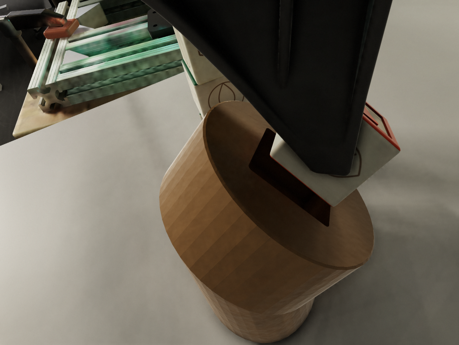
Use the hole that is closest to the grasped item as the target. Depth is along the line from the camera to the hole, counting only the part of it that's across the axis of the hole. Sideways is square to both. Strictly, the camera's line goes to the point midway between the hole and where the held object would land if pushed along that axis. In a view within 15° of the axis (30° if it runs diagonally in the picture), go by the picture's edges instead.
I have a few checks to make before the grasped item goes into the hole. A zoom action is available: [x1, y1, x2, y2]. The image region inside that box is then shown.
[200, 100, 360, 260]
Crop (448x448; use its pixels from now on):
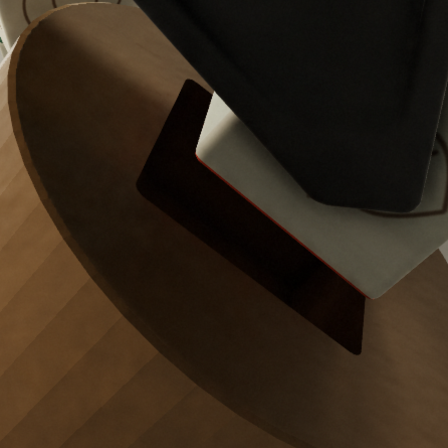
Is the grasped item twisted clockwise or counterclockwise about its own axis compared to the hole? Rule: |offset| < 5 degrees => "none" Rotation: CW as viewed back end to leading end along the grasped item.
none
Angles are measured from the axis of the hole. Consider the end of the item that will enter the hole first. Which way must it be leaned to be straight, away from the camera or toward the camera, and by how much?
Away from the camera, 5°
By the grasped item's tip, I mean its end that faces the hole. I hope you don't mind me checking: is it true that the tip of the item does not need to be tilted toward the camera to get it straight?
Yes
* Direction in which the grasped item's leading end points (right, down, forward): [-0.59, 0.64, 0.49]
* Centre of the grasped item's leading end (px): (288, 181)
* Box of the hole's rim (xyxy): [133, 74, 371, 361]
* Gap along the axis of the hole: 5 mm
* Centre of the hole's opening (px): (266, 204)
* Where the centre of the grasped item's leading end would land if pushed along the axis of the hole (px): (266, 203)
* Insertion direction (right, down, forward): [-0.54, 0.64, 0.55]
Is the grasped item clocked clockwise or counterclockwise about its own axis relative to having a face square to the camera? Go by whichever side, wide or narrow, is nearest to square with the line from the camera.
Counterclockwise
